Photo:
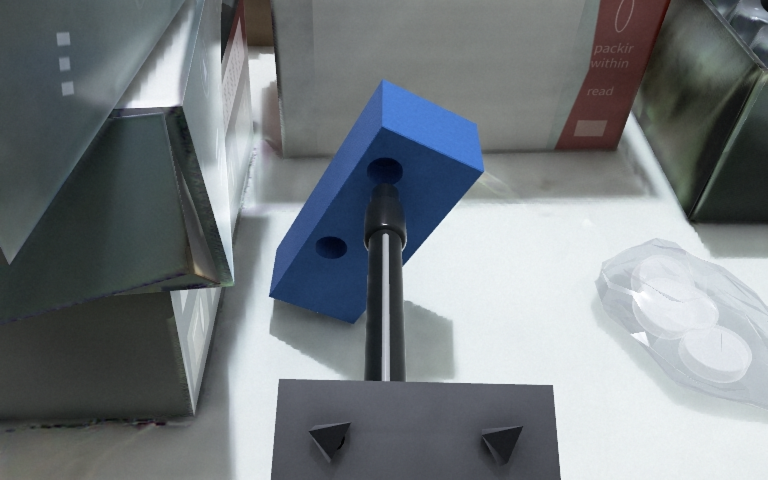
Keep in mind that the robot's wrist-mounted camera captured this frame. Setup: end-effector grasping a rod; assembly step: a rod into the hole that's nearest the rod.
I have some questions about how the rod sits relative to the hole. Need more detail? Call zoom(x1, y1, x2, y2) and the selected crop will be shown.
zoom(320, 140, 470, 290)
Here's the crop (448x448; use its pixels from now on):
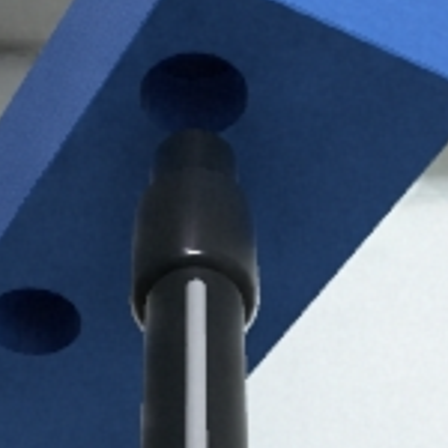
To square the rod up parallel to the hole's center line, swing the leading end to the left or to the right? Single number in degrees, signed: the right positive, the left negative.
0
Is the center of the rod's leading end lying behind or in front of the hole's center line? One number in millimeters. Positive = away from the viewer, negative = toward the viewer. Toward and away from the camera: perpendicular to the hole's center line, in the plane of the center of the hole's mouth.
6.4
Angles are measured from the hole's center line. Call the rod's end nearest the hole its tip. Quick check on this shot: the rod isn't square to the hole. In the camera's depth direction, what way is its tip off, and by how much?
Away from the camera, 12°
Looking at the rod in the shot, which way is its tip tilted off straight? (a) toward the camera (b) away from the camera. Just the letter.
b
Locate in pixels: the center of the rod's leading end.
(194, 162)
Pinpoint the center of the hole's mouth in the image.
(193, 95)
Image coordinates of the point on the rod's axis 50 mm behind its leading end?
(194, 350)
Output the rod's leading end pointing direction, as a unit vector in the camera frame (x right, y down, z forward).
[0.00, -0.56, 0.83]
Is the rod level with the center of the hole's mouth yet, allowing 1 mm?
No
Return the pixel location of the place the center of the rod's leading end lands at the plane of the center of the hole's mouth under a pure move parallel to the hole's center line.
(194, 127)
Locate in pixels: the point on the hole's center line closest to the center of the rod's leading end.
(193, 131)
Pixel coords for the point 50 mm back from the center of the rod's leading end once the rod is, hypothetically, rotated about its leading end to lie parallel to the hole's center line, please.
(194, 405)
